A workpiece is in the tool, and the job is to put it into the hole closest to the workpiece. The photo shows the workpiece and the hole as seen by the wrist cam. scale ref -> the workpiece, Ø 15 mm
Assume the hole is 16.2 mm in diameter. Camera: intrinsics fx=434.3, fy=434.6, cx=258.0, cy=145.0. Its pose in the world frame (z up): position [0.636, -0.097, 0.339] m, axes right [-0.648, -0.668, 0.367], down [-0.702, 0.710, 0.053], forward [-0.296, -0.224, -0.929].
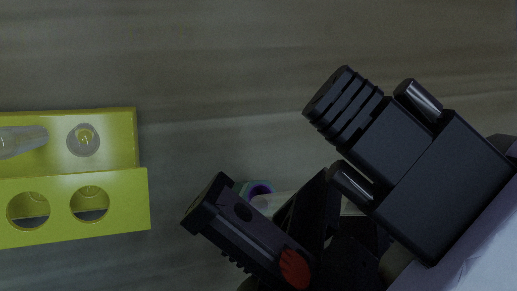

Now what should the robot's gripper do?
Tilt the workpiece's tail end 10° left, pivoting on its leading end. Move the workpiece 0.11 cm right and 0.63 cm up in the image. Then push it straight in.

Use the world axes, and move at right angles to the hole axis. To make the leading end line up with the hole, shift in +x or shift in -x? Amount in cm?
+x, 0.33 cm

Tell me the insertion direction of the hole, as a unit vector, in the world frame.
[-0.32, -0.04, -0.95]

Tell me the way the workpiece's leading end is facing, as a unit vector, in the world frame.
[-0.20, 0.09, -0.98]
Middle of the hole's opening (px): (260, 196)
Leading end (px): (259, 205)
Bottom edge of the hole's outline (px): (260, 208)
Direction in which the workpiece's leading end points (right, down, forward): [-0.28, 0.15, 0.95]
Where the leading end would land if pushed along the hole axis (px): (258, 205)
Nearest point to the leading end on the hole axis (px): (260, 196)
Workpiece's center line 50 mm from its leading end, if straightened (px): (269, 205)
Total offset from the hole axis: 0.64 cm
